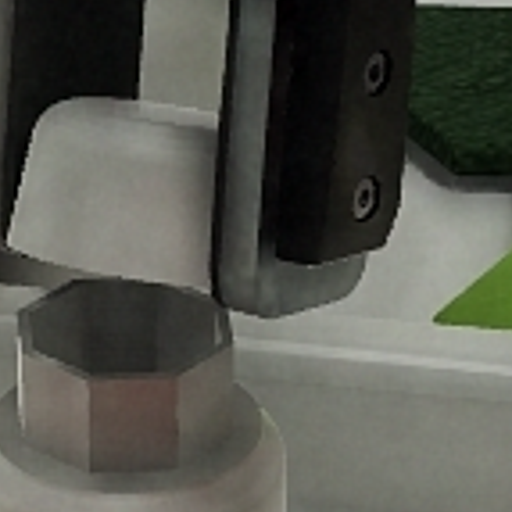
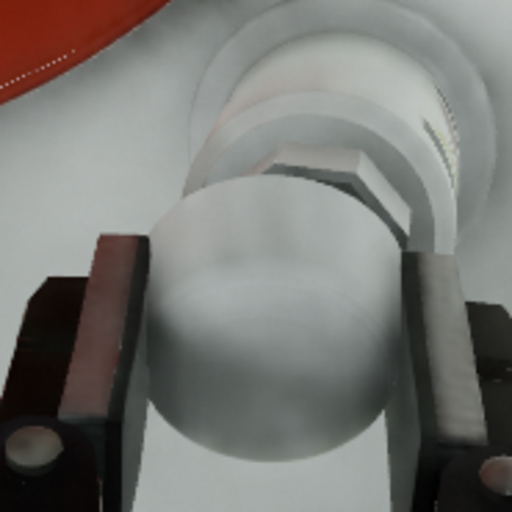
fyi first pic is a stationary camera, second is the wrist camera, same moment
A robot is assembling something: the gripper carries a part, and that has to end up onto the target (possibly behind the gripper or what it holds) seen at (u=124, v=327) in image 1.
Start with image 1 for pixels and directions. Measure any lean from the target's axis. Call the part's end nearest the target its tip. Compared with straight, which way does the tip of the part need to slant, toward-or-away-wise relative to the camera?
Away from the camera
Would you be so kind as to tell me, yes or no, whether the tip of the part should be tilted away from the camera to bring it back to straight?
Yes
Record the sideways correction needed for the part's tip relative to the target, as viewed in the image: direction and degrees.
Right, 9.1°
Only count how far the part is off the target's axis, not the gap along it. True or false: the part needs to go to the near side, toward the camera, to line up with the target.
False
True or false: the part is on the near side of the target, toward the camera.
True
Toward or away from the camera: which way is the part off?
Toward the camera
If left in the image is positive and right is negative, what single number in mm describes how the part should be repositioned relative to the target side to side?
+2.4 mm
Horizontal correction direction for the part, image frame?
left
